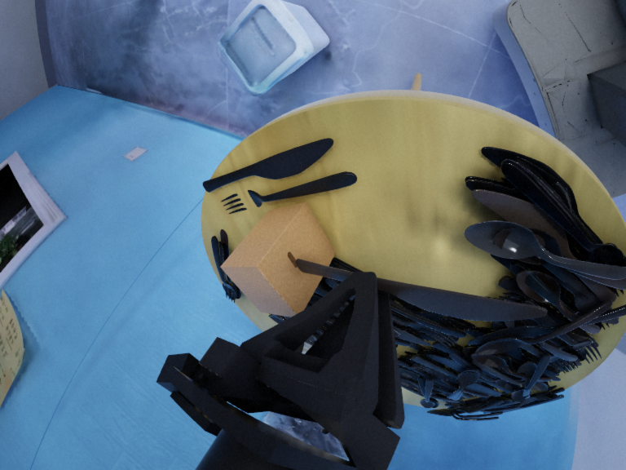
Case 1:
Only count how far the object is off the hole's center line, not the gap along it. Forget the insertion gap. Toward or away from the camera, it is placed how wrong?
Too far away from the camera
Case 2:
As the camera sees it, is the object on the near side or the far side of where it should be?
the far side
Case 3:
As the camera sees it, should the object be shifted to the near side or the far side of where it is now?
the near side
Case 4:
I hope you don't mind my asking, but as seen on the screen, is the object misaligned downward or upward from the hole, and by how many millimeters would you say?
Downward, 4.3 mm
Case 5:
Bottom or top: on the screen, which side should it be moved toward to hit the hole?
top
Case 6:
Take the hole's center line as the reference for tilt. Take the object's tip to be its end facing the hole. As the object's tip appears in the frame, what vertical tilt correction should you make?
Tip tilted down
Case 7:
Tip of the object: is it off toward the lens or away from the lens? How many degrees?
Away from the lens, 10.1°
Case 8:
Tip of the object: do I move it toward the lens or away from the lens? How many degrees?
Toward the lens, 10.1°
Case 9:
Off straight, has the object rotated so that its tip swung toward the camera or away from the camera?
Away from the camera
